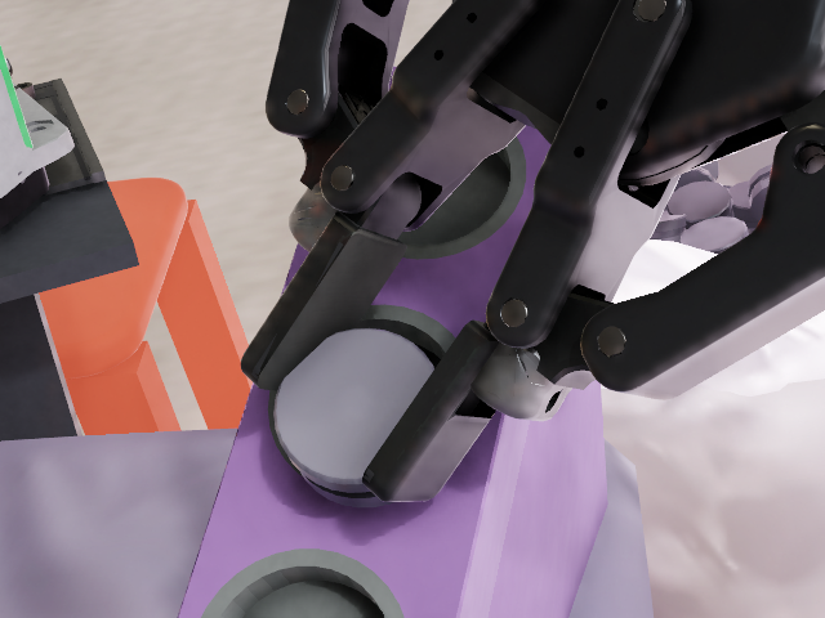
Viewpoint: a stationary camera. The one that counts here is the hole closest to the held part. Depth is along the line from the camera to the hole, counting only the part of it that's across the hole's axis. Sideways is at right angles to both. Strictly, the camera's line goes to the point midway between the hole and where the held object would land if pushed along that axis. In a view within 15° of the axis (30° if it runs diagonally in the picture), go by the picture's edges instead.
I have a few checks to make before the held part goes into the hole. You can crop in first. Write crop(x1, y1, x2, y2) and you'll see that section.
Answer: crop(150, 178, 590, 618)
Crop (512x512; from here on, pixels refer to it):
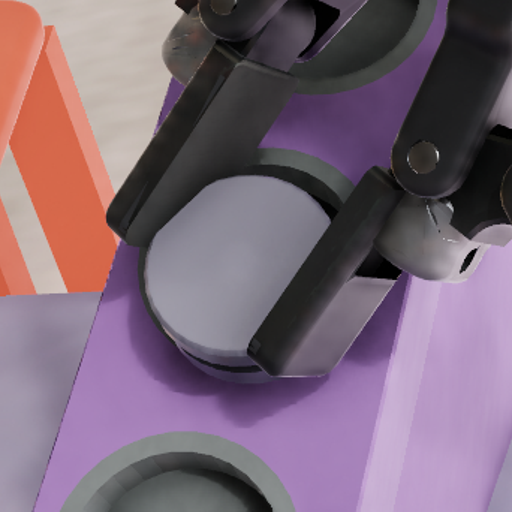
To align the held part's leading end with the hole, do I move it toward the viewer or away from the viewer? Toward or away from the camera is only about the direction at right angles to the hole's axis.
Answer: away
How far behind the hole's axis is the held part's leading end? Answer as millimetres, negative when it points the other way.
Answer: -9.1
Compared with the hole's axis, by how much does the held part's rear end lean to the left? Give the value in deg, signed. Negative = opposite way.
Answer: 0
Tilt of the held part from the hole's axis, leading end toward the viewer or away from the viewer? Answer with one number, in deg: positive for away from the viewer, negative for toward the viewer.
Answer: 1
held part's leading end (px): (257, 297)
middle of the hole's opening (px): (255, 254)
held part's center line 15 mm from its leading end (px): (240, 263)
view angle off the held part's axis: 26°
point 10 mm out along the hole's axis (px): (244, 230)
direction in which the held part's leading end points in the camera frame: [0.16, 0.47, 0.87]
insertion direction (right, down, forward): [0.17, 0.48, 0.86]
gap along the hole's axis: 2.0 mm
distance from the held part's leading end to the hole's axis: 9.7 mm
